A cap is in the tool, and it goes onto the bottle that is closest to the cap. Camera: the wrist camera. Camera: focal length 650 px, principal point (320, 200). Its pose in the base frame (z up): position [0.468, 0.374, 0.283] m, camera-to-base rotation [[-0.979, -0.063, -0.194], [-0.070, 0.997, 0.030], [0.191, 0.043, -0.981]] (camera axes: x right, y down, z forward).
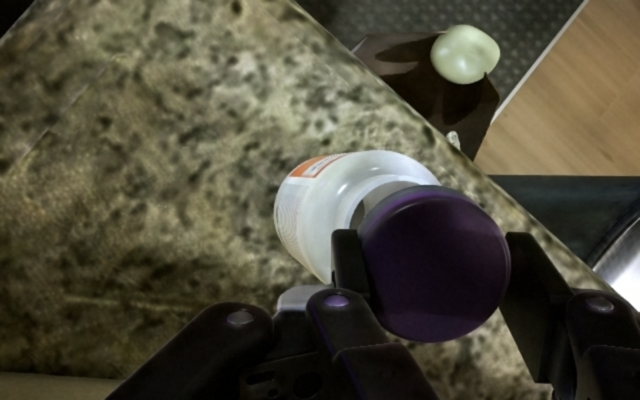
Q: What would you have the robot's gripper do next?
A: Swing the cap's rear end 14 degrees toward the top of the picture and 5 degrees to the far side, pivoting on its leading end. Shift the cap 4 mm toward the top of the picture and 4 mm to the near side. Then slide it straight on.

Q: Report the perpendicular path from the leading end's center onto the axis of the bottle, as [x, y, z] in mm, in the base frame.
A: [2.5, -4.4, 0.0]

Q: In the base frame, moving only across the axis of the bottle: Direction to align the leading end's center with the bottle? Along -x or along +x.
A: +x

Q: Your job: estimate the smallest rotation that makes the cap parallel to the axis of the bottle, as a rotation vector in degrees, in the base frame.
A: [12, -9, 0]
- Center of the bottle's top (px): (400, 234)
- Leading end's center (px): (424, 255)
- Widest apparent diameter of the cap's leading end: 147 px
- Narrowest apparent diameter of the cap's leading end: 137 px
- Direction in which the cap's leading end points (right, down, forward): [-0.03, -0.24, 0.97]
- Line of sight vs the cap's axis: 22 degrees
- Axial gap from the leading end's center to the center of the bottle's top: 14 mm
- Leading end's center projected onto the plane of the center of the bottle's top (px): (408, 249)
